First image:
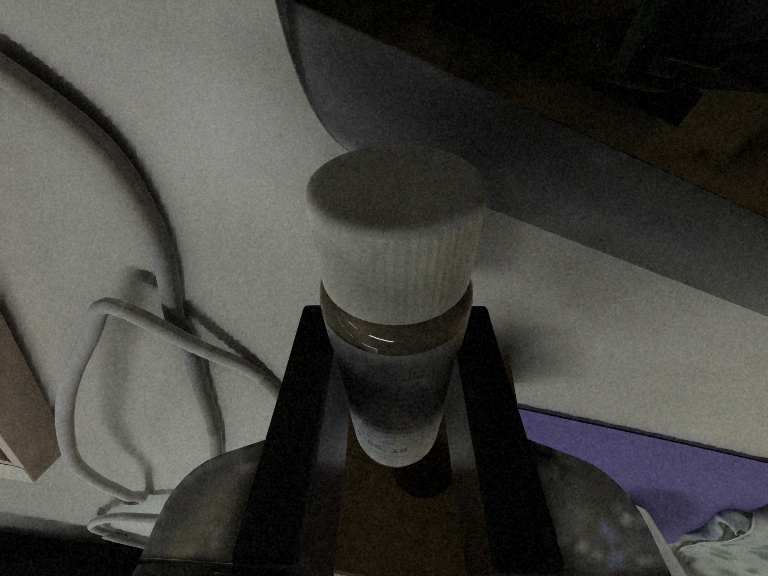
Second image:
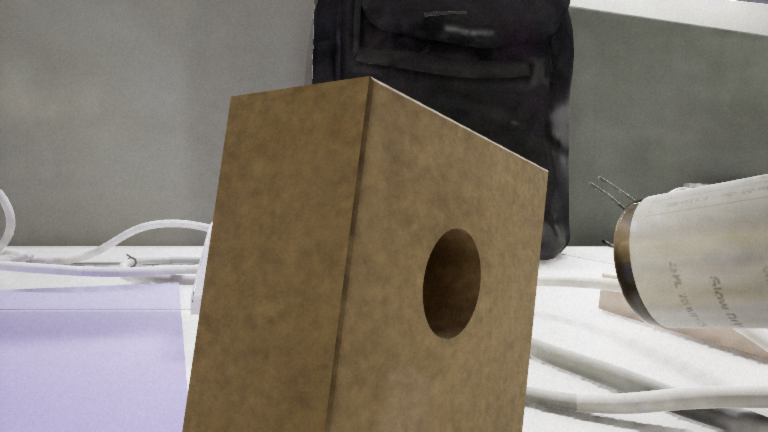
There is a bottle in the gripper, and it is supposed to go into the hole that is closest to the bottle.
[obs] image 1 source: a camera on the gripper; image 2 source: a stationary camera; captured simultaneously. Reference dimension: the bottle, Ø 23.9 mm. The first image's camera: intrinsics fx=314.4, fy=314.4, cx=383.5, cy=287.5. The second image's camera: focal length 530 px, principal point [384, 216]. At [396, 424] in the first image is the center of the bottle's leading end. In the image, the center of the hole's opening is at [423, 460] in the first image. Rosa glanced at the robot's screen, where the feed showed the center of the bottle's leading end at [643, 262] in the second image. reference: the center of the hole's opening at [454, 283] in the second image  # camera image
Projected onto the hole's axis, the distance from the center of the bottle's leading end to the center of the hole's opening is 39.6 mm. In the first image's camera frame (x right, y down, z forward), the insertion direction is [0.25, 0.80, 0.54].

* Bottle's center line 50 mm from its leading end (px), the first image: [395, 323]
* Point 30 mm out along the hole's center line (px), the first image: [407, 415]
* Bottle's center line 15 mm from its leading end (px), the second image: [733, 254]
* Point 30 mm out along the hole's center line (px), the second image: [585, 303]
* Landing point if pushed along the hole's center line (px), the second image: [458, 244]
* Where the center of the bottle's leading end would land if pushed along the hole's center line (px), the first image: [420, 486]
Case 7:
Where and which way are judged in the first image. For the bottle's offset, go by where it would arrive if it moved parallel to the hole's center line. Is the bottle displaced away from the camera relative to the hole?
No
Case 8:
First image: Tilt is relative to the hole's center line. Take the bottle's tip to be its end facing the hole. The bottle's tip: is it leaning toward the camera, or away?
away
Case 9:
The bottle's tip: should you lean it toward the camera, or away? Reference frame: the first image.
toward
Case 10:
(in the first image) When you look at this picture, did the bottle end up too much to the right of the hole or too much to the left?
left
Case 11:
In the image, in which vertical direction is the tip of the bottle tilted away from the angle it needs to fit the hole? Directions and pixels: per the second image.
Down
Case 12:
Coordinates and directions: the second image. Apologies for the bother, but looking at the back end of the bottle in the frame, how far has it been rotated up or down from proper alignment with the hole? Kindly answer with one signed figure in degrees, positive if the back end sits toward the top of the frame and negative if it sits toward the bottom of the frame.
+10°
